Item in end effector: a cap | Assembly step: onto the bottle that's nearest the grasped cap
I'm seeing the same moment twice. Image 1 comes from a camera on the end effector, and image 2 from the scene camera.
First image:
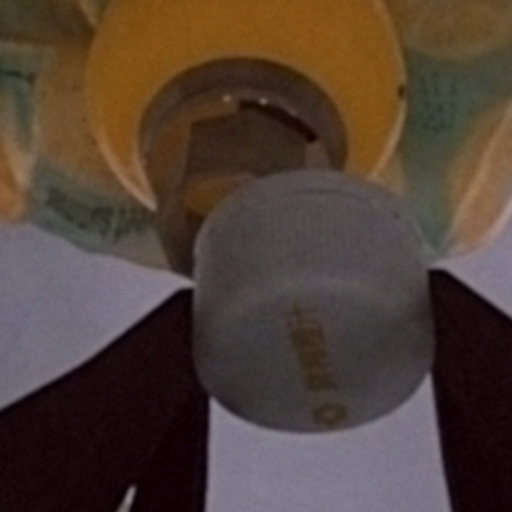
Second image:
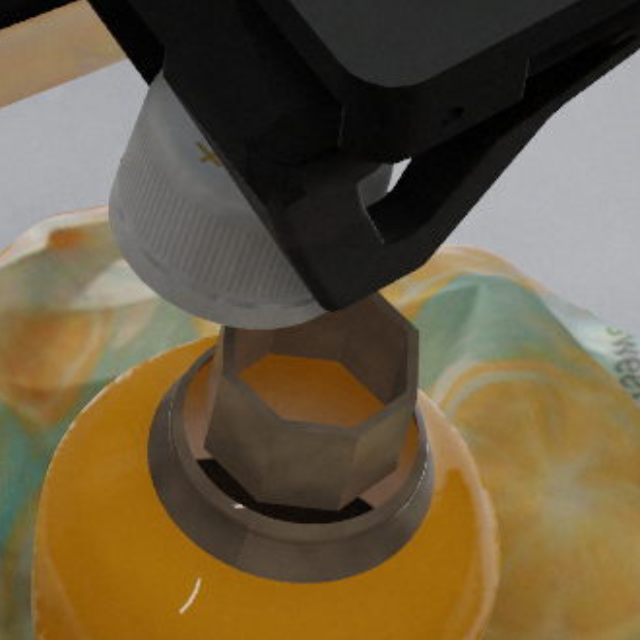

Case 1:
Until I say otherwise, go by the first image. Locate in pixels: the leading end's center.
[309, 253]
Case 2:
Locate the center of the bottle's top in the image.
[237, 233]
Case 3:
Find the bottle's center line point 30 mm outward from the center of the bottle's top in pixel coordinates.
[227, 375]
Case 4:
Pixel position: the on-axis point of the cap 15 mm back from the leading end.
[314, 339]
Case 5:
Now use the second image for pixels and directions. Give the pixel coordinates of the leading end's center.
[235, 230]
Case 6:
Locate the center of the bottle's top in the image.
[321, 352]
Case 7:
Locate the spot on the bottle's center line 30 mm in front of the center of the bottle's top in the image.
[361, 203]
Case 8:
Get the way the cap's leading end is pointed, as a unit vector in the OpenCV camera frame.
[-0.25, 0.63, 0.74]
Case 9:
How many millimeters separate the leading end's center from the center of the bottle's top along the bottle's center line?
16.0 mm
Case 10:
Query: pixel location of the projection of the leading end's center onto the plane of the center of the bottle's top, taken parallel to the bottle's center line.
[216, 308]
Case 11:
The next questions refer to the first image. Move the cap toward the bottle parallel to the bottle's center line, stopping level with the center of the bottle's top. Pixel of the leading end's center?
[308, 186]
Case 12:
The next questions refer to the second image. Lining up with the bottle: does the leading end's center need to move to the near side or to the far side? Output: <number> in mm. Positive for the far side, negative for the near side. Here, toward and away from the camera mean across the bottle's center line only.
-2.5
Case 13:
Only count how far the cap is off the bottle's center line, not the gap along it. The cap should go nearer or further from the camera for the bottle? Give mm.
Nearer, 2.5 mm.
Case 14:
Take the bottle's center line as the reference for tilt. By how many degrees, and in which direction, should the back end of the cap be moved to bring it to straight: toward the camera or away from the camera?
6°, toward the camera
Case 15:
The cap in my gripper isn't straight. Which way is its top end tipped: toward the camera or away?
Away from the camera.
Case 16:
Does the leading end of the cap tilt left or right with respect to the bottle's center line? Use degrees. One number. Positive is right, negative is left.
-4
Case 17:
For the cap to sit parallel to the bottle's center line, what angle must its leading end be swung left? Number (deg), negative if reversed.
-4
